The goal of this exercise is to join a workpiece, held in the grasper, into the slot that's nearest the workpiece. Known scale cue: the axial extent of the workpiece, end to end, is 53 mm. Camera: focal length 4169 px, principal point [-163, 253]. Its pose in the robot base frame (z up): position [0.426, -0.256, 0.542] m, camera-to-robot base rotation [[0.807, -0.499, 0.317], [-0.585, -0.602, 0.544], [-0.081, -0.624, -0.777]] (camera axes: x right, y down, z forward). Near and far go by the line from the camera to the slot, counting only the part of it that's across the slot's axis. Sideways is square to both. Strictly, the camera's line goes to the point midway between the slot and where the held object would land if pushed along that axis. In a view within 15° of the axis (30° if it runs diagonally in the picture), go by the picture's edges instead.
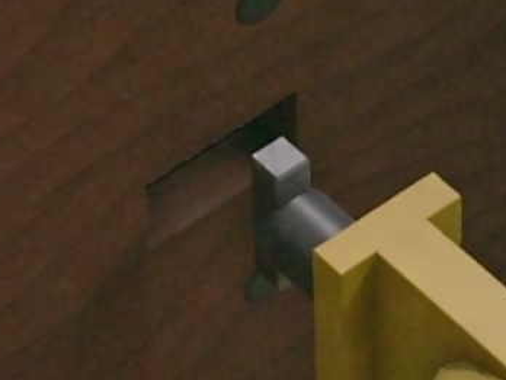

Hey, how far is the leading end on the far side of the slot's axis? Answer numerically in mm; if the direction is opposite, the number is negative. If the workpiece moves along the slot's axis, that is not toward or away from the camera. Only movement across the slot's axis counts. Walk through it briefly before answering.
Leading end at [267, 202], slot at [222, 169]
Gap along the axis ≈ 7.6 mm
Pushed straight in, it lands at [215, 154]
Its miss has a component of 15.3 px to the near side
Scale that way ≈ 5.57 px/mm
Offset = 15.3 / 5.57 = 2.7 mm
=> -2.7

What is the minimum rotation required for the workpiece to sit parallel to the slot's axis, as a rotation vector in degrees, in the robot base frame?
[1, 0, 0]

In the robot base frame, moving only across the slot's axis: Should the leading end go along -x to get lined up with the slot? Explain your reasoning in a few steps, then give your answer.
Move toward the bottom of the picture ≈ 0.6 mm, along [-0.88, -0.01, -0.47]
Move to the far side ≈ 2.7 mm, along [0.47, -0.02, -0.88]
x: 0.6 × -0.88 + 2.7 × 0.47 = 0.7 mm
=> no

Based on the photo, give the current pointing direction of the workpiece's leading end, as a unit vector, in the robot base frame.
[0.00, 1.00, -0.04]

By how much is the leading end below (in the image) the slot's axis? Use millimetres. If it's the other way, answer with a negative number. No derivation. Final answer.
-0.6
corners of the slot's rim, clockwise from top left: [145, 186], [295, 91], [296, 154], [149, 247]
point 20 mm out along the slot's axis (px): [362, 296]
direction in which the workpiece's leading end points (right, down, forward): [-0.58, -0.58, 0.57]
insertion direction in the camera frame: [-0.58, -0.59, 0.56]
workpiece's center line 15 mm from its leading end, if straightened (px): [374, 299]
